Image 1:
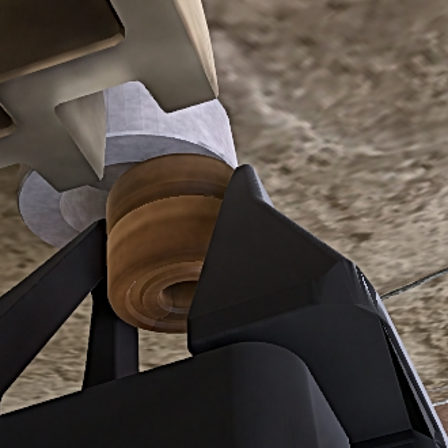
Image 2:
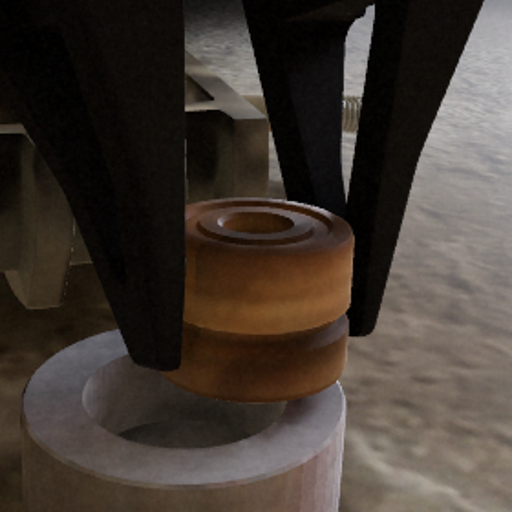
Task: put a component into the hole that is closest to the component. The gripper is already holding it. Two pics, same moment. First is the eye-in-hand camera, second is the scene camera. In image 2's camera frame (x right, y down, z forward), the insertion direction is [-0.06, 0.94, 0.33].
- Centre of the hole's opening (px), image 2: [185, 393]
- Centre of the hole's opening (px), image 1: [131, 204]
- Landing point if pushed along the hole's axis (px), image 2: [249, 378]
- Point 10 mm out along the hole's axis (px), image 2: [187, 340]
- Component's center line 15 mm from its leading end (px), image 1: [183, 251]
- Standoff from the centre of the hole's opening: 3 mm

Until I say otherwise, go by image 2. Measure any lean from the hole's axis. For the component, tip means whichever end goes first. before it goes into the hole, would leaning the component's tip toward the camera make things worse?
yes

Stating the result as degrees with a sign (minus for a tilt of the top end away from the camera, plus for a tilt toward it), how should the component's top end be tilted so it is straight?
+4.7°

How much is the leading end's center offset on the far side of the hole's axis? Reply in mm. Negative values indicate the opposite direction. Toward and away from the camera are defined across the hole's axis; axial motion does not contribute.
+5

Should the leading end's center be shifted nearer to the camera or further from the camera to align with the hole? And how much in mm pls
5 mm nearer
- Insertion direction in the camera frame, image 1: [-0.09, -0.72, 0.68]
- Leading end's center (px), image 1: [177, 197]
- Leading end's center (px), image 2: [250, 365]
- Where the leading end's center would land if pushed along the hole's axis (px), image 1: [175, 188]
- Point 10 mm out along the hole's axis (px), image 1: [133, 240]
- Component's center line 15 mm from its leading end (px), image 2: [253, 284]

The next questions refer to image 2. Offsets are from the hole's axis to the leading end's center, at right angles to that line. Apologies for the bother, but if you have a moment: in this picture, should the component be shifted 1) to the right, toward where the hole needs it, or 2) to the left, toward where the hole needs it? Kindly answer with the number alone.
2

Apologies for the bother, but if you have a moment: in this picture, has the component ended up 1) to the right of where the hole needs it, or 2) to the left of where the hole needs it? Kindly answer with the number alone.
1
